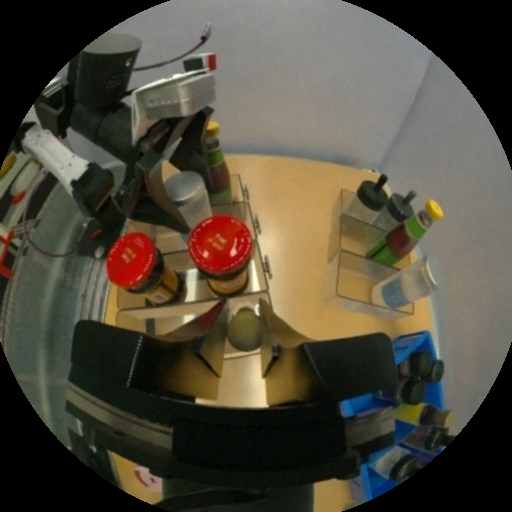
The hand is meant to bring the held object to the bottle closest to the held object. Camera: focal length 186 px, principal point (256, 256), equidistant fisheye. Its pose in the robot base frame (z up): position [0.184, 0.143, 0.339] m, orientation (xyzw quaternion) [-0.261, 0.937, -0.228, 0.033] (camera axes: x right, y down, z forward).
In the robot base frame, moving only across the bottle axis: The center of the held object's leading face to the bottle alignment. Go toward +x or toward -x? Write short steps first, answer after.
Move to the right ≈ -1.0 mm, along [-0.86, -0.51, 0.00]
Move toward the bottom of the picture ≈ -13.0 mm, along [-0.51, 0.86, 0.00]
x: -1.0 × -0.86 + -13.0 × -0.51 = 7.5 mm
So: +x

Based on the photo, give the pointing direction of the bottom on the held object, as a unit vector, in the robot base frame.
[0.09, -0.23, -0.97]

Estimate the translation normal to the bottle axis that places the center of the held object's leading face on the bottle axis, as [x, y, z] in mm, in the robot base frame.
[7.4, -10.8, 0.0]

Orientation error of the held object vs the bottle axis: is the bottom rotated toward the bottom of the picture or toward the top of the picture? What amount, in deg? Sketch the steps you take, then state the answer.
Bottom at (247, 328)
10 mm back along its center line: (246, 331)
If it were straight, that would be at (247, 327)
The difference has a component of 3.4 px toward the bottom of the picture
At about 1.37 px/mm, that's 3.4 / 1.37 = 2.5 mm
Its rear end leans asin(2.5 / 10) = 14° that way, so its bottom points toward the top of the picture
So: 14° up

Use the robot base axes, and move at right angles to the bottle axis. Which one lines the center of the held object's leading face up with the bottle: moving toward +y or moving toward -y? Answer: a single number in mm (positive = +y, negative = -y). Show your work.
Move to the right ≈ -1.0 mm, along [-0.86, -0.51, 0.00]
Move toward the bottom of the picture ≈ -13.0 mm, along [-0.51, 0.86, 0.00]
y: -1.0 × -0.51 + -13.0 × 0.86 = -10.7 mm
So: -10.7

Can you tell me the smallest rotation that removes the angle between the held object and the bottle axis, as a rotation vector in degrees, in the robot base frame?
[13, 5, 0]

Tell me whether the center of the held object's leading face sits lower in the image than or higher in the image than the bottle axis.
Lower

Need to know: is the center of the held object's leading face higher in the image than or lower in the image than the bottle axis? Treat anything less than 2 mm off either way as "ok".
Lower

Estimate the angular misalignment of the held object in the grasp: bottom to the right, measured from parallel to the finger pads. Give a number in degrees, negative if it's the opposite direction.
-1

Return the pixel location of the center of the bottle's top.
(245, 313)

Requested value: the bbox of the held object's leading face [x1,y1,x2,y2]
[229, 311, 264, 345]

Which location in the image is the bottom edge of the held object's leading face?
(247, 345)

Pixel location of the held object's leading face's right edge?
(264, 328)

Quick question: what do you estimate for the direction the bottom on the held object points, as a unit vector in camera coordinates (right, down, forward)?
[-0.02, 0.21, 0.98]

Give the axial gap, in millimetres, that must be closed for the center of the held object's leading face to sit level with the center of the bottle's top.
Hard to tell when looking along the axis: probably 0 to 16 mm. A look from the side would help.
